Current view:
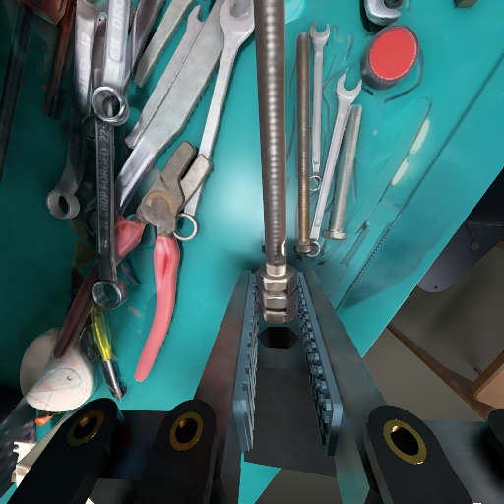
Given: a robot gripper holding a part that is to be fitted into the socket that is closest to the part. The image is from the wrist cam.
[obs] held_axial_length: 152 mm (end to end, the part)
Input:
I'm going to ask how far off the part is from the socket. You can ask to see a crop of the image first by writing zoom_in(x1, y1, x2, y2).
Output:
zoom_in(170, 170, 390, 390)
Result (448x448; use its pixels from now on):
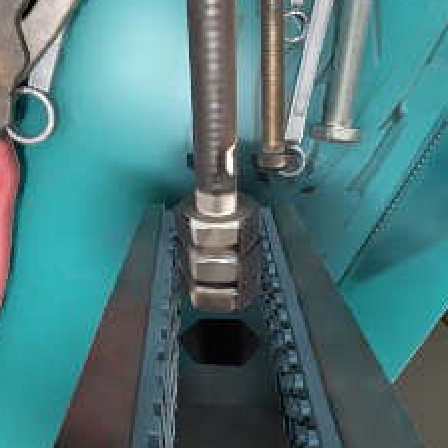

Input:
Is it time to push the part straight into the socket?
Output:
Not yet. Swing the part's back end 11 deg away from the viewer, pivoting on its leading end. Then push it straight in.

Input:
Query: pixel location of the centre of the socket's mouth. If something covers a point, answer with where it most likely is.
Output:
[220, 340]

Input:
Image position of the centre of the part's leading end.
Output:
[219, 289]

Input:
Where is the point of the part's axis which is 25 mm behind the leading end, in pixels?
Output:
[216, 196]

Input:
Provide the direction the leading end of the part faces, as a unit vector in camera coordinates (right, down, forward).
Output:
[0.07, 0.91, 0.40]

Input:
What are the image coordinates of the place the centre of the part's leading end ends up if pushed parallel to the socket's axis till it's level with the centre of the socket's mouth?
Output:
[220, 340]

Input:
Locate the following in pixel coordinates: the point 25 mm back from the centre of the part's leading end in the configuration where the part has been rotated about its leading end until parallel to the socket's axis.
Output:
[216, 188]
